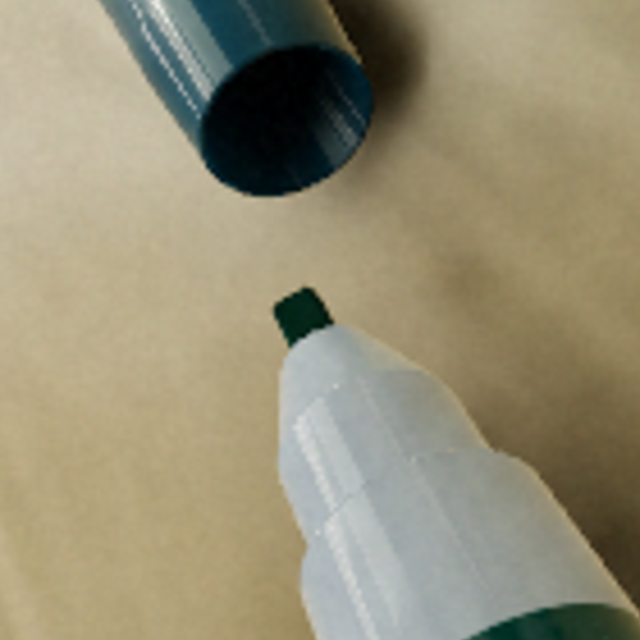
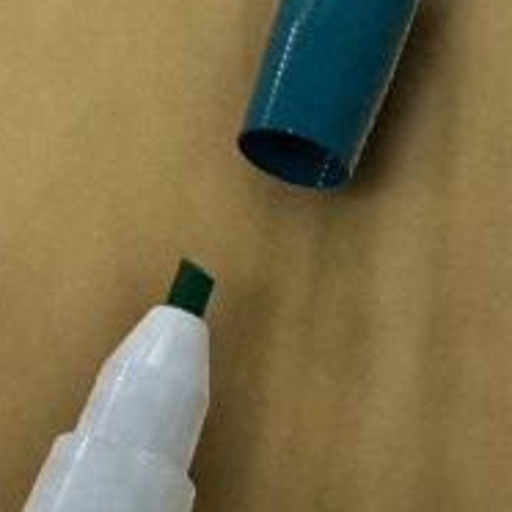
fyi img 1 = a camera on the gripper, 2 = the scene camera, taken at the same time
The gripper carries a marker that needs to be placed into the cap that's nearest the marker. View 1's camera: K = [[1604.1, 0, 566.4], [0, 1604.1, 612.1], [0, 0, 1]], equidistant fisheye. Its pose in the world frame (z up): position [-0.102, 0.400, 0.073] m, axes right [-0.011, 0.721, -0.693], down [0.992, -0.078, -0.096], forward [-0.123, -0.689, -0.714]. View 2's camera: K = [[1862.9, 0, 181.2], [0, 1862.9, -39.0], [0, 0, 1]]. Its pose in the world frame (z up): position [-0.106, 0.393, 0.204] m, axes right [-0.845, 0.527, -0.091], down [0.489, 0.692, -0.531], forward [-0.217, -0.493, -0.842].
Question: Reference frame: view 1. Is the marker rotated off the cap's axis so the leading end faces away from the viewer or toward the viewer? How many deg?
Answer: away, 1 deg
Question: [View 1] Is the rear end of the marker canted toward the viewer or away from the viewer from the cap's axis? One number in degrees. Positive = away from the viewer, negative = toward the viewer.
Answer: -1
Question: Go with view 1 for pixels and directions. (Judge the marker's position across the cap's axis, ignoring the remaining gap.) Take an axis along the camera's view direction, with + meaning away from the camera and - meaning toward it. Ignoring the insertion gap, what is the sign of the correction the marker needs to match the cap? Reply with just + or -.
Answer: -
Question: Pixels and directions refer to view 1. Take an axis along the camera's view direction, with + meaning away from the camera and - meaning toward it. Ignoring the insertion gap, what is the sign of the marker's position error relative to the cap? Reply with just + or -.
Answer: +
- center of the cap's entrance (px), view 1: (287, 121)
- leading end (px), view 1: (296, 302)
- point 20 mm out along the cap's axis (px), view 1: (384, 279)
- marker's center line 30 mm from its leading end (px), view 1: (466, 622)
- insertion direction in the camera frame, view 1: [-0.44, -0.73, 0.53]
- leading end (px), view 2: (198, 260)
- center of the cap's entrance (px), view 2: (292, 159)
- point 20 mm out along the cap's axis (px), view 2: (237, 315)
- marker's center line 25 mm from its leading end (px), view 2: (120, 470)
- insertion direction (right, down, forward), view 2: [0.33, -0.81, 0.49]
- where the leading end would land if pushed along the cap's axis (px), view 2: (243, 138)
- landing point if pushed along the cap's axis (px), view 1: (229, 177)
